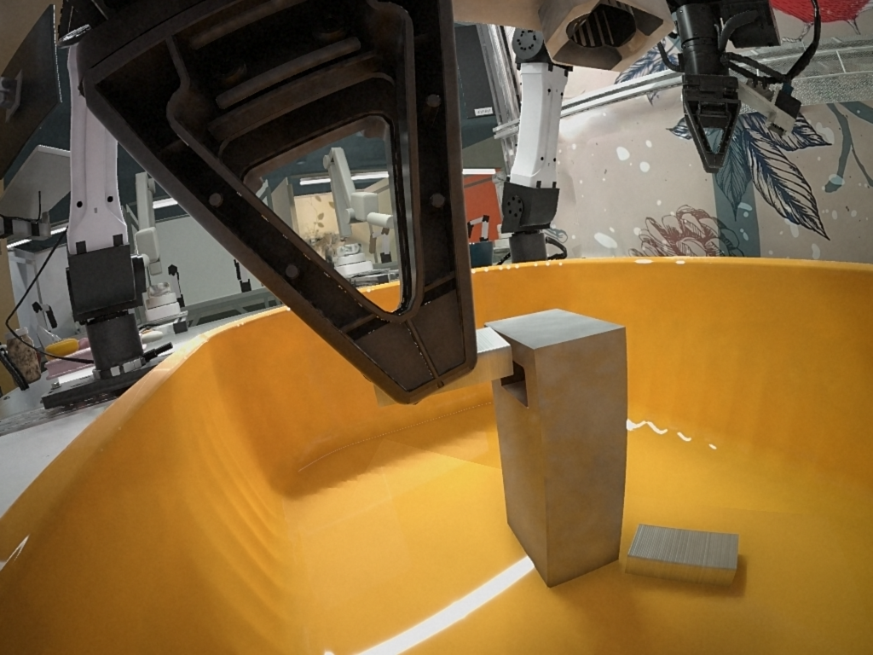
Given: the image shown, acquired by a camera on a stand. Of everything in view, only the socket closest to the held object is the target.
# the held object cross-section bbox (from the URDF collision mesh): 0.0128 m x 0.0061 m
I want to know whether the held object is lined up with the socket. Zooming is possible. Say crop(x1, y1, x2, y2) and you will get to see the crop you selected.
crop(390, 270, 570, 450)
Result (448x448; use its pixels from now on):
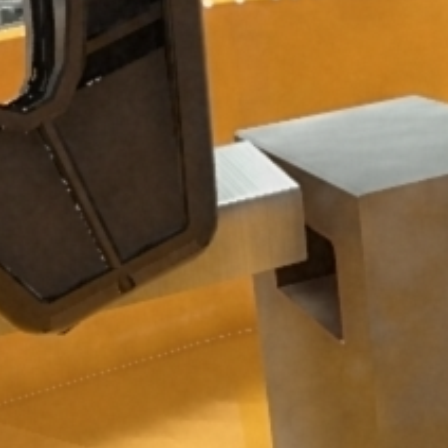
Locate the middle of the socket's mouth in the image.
(302, 267)
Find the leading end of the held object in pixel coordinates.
(274, 195)
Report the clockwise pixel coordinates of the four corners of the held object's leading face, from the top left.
(245, 137), (301, 188), (307, 259), (252, 202)
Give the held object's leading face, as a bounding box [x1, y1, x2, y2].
[245, 137, 307, 259]
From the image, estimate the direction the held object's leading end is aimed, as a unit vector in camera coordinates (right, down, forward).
[0.96, -0.21, 0.16]
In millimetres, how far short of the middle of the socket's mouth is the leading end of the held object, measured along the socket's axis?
1.2 mm
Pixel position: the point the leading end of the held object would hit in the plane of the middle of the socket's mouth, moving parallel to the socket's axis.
(288, 192)
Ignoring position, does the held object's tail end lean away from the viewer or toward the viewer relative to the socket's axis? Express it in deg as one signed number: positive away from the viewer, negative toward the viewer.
1
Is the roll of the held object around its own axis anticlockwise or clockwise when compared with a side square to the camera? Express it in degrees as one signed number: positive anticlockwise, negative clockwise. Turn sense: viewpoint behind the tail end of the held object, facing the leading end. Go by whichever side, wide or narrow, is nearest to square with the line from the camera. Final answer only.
-25
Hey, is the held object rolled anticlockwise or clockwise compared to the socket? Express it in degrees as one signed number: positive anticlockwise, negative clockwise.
-8
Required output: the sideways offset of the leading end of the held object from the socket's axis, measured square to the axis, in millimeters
6.3
